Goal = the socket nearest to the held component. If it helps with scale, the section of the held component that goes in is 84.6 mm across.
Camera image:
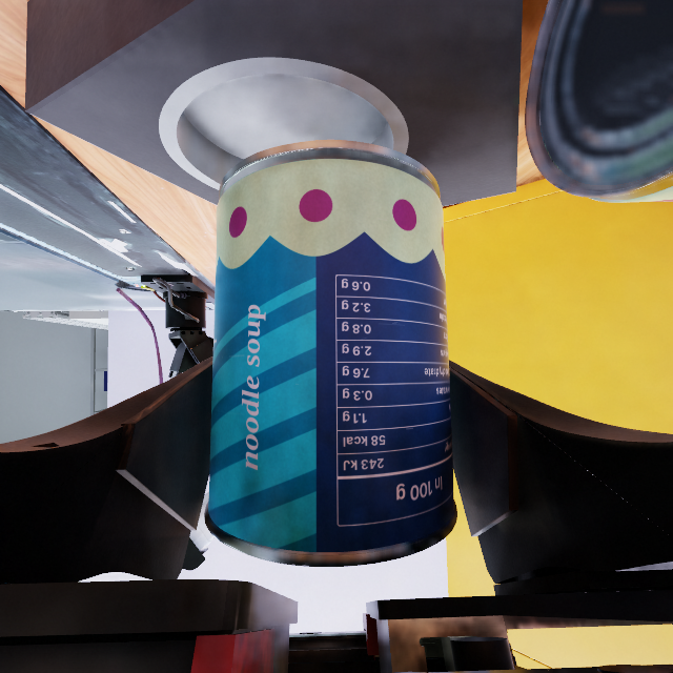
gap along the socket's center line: 25 mm
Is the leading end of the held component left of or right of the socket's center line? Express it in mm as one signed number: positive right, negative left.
16
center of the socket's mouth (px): (289, 155)
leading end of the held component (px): (330, 208)
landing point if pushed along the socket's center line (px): (328, 146)
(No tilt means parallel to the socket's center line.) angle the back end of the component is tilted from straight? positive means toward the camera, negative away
+3°
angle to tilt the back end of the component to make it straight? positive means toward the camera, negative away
-3°
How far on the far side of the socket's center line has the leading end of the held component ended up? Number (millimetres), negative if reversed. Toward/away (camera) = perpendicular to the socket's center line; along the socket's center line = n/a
-7
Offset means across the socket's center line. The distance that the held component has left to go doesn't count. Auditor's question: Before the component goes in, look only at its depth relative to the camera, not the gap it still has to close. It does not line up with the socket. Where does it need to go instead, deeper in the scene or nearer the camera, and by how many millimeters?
Deeper in the scene, 7 mm
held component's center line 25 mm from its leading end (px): (330, 270)
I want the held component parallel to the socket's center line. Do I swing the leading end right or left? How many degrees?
1 degree left
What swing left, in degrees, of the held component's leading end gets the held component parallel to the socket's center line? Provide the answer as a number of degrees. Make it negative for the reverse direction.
1
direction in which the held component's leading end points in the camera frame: [0.00, -0.99, 0.10]
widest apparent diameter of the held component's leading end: 220 px
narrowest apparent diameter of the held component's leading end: 108 px
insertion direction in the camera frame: [-0.02, -1.00, 0.05]
